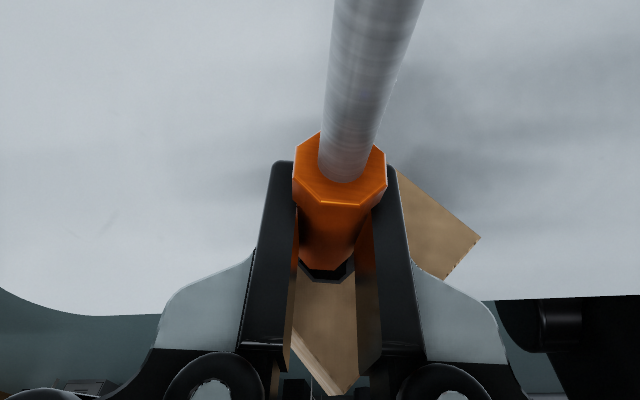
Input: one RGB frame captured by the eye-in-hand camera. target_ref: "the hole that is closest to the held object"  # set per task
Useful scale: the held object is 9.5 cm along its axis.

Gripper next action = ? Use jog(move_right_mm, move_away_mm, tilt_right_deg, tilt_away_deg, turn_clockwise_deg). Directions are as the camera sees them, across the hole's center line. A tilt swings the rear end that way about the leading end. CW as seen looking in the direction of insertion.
jog(2.0, 1.9, 0, 6, 0)
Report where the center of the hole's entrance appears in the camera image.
(327, 252)
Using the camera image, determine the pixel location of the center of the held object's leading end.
(322, 242)
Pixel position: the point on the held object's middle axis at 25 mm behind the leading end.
(331, 203)
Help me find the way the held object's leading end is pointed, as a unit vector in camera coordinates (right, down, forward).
[-0.07, 0.46, 0.88]
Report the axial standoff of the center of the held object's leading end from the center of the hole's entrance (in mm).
9.9
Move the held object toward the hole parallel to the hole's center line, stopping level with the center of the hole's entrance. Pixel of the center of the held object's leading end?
(319, 256)
